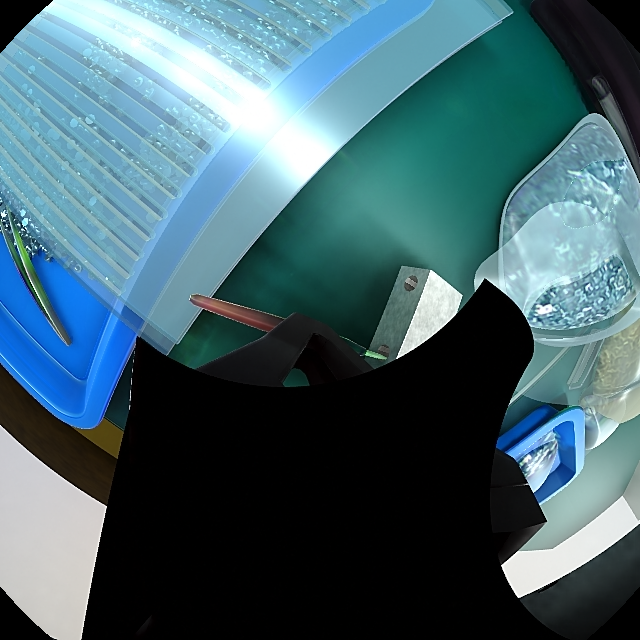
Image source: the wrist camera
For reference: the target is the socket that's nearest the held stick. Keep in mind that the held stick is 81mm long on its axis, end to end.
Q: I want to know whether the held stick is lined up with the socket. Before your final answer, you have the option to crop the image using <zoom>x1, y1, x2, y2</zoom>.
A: <zoom>330, 310, 430, 410</zoom>
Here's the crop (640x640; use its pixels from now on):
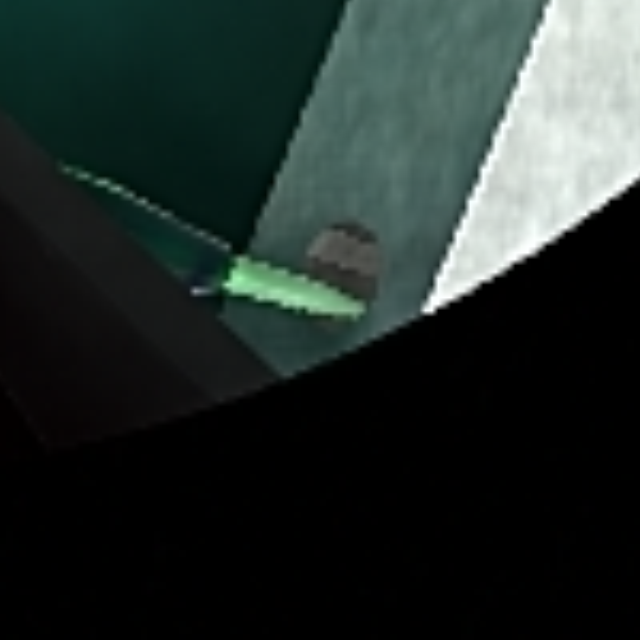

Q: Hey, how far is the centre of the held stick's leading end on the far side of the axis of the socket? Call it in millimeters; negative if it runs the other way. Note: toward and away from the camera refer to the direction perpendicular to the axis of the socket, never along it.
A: -4.8

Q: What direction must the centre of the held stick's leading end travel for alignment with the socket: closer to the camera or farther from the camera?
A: Farther

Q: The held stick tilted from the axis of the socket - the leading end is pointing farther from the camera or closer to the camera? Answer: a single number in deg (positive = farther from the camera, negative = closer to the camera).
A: -3

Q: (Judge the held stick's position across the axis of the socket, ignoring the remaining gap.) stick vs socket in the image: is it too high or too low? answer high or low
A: low
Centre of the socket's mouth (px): x=340, y=275
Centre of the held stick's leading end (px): x=357, y=309
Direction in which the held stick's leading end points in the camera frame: [0.81, 0.28, 0.51]
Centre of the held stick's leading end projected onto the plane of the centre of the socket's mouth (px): x=380, y=316
